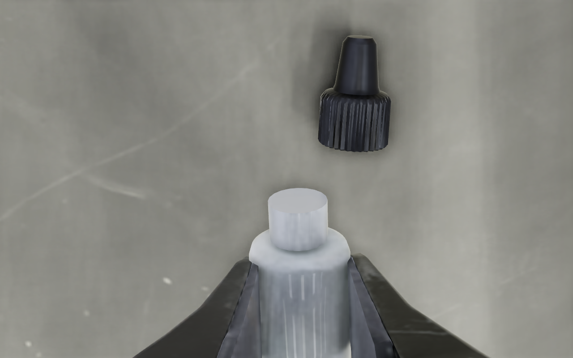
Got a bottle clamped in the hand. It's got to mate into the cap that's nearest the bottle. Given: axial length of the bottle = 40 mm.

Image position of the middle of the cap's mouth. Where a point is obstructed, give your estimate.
(352, 143)

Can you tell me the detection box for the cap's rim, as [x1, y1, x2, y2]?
[324, 135, 381, 151]

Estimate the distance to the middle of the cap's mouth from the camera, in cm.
15.7 cm

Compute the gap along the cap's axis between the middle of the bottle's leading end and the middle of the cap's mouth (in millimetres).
6 mm

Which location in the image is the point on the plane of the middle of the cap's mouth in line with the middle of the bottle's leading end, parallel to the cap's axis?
(299, 170)

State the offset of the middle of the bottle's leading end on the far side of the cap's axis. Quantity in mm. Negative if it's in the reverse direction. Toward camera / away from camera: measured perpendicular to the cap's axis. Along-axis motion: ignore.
-23

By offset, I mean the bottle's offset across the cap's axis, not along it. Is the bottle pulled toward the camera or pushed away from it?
pulled

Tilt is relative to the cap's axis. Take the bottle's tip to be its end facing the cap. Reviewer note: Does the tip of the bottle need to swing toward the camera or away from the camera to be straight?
The tip needs to swing 5° away from the camera.

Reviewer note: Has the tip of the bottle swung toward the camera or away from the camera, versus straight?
The tip has swung 5° toward the camera.

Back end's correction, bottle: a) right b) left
b

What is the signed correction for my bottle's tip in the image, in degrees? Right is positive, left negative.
4°
